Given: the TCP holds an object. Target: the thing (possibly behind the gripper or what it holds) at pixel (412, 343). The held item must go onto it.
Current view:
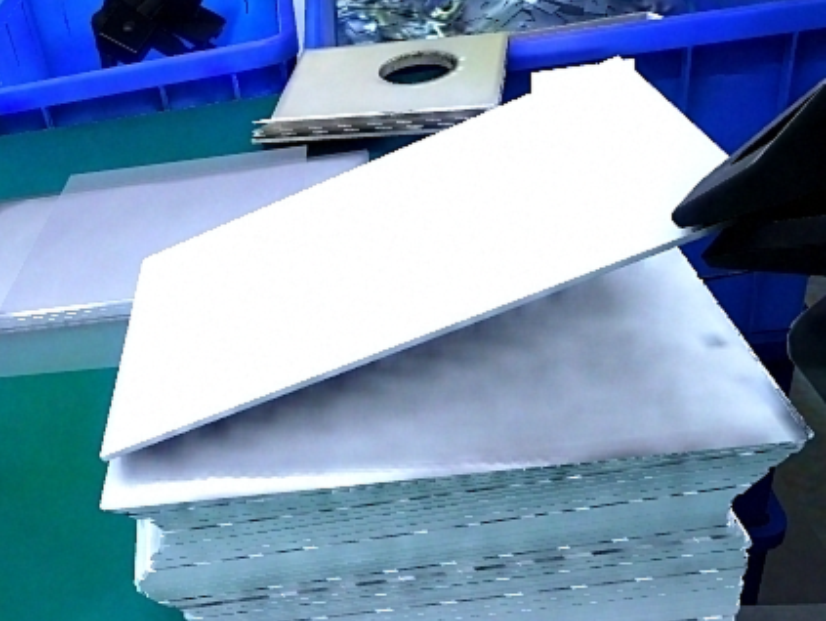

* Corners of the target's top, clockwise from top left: (146, 279), (656, 212), (815, 439), (97, 511)
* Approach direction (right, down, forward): [0.18, 0.82, 0.54]
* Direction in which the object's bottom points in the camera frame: [0.43, 0.78, 0.46]
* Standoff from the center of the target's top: 24 mm
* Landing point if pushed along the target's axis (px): (393, 320)

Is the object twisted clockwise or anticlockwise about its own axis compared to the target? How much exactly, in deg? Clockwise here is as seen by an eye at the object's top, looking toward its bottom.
Anticlockwise, 1 degree

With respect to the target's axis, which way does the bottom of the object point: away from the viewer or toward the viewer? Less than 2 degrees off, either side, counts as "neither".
neither

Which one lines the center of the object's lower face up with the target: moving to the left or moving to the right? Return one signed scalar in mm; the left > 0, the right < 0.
-4

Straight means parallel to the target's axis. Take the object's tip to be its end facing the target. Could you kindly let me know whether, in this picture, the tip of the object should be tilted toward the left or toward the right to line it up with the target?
The tip should be tilted toward the left.

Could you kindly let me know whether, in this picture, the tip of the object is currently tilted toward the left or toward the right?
The tip is tilted toward the right.

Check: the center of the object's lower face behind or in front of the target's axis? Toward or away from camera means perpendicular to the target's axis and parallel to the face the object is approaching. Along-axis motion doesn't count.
Behind
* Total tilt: 16 degrees
